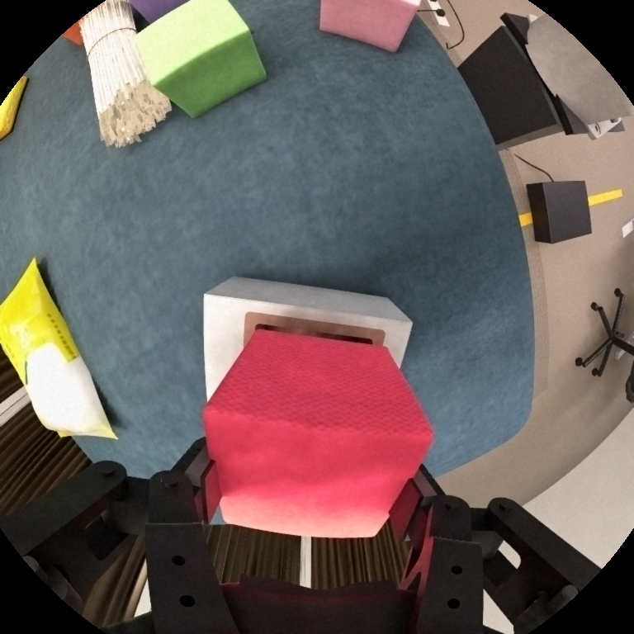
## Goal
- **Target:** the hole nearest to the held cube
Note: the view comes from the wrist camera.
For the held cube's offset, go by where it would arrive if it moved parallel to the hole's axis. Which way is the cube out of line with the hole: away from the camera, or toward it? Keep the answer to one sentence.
It is out of line toward the camera.
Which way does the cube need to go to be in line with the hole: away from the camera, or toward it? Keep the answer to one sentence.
It needs to go away from the camera.
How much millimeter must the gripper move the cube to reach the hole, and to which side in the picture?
4.0 mm to the left
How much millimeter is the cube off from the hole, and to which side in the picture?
4.0 mm to the right
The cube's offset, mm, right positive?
4.0 mm
